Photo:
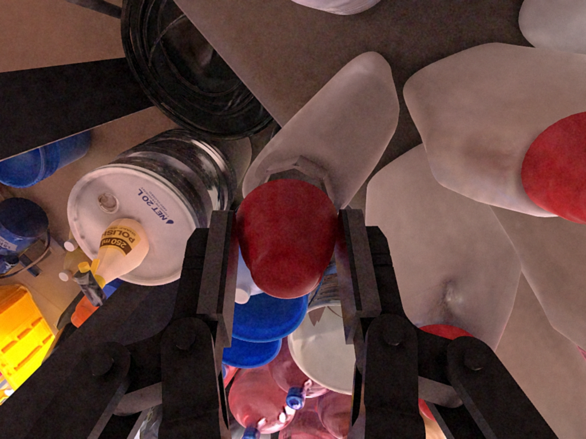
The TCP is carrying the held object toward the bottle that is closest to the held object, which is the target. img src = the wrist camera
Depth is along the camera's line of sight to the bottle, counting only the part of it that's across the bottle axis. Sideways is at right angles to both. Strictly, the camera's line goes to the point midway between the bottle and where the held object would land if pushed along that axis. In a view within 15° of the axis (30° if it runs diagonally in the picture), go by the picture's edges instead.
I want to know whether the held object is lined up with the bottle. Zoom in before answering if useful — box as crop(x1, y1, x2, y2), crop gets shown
crop(170, 110, 360, 300)
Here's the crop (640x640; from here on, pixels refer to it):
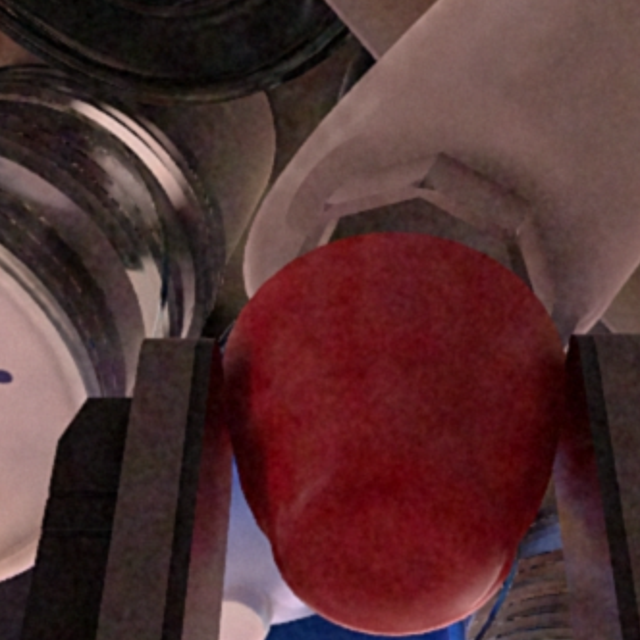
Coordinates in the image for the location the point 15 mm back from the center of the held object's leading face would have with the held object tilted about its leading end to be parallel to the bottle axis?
(361, 458)
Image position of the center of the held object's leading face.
(394, 387)
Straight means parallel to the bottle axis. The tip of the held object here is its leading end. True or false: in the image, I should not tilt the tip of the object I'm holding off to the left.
True
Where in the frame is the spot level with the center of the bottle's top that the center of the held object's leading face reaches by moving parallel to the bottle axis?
(410, 353)
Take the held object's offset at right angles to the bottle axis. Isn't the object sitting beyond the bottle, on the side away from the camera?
Yes
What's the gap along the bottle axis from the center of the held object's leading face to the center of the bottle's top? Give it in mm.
8.2 mm
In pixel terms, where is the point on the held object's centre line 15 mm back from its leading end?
(394, 467)
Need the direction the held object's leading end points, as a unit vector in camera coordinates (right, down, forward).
[-0.01, -0.48, 0.88]
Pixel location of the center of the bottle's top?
(409, 311)
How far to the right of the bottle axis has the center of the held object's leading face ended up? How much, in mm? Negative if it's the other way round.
+2.1
